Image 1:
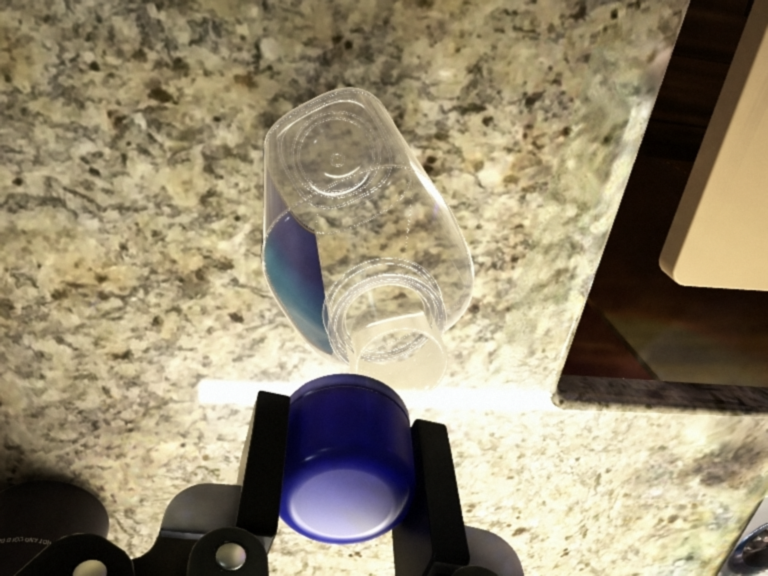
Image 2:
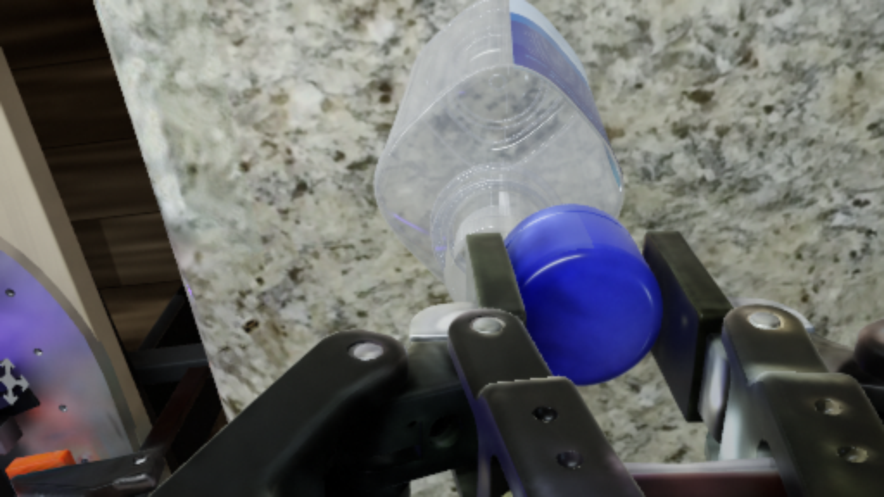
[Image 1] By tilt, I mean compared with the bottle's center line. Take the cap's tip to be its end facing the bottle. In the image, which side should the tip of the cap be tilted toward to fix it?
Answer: Left

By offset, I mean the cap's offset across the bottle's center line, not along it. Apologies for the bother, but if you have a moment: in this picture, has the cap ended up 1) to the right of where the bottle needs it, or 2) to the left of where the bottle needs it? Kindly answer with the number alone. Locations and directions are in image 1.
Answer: 2

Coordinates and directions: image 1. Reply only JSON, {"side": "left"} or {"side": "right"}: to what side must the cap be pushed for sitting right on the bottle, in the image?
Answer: {"side": "right"}

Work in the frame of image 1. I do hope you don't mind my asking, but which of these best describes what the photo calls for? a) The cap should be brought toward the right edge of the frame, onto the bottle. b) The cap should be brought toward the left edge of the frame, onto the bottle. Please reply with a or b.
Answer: a

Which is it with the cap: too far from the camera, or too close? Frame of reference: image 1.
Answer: Too far from the camera, 1.5 mm.
